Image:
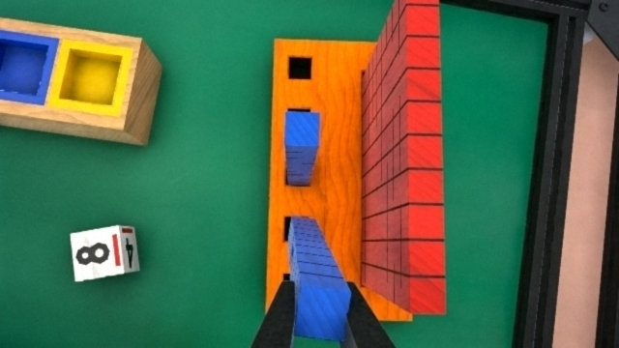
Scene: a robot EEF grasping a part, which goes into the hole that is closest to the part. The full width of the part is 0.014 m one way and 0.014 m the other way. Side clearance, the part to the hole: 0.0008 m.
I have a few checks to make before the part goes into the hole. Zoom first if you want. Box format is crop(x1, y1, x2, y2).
crop(250, 180, 350, 280)
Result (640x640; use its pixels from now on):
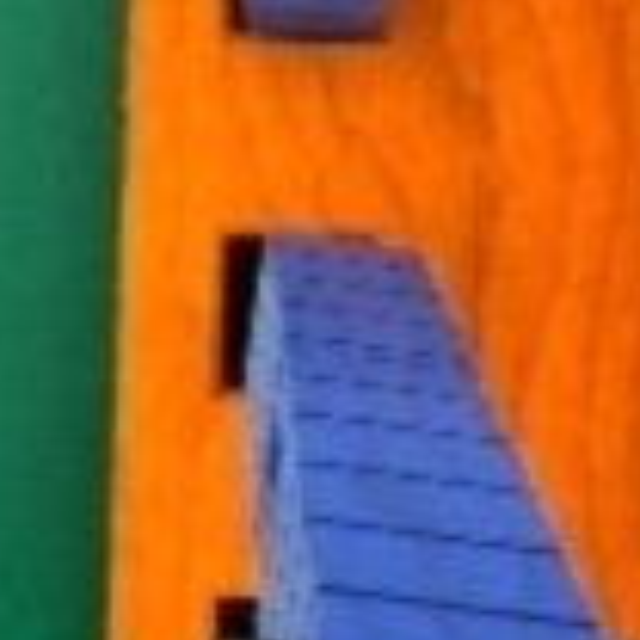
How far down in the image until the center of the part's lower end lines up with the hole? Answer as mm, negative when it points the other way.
-1.3
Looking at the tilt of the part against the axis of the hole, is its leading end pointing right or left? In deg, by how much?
left, 1 degree
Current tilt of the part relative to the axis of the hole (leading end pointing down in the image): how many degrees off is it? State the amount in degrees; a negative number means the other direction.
-11
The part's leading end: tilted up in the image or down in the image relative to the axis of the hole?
up
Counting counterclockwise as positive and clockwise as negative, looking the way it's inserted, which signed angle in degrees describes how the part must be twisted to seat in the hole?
7°
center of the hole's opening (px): (299, 311)
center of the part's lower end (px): (333, 315)
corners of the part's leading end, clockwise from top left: (268, 227), (422, 250), (398, 403), (244, 381)
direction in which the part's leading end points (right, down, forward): [-0.06, -0.04, 1.00]
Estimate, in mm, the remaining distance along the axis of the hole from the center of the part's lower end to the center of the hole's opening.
Can't tell exactly when looking along the axis: about 27 to 57 mm. A look from the side would help.
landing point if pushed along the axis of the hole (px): (327, 324)
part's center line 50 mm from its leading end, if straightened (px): (346, 295)
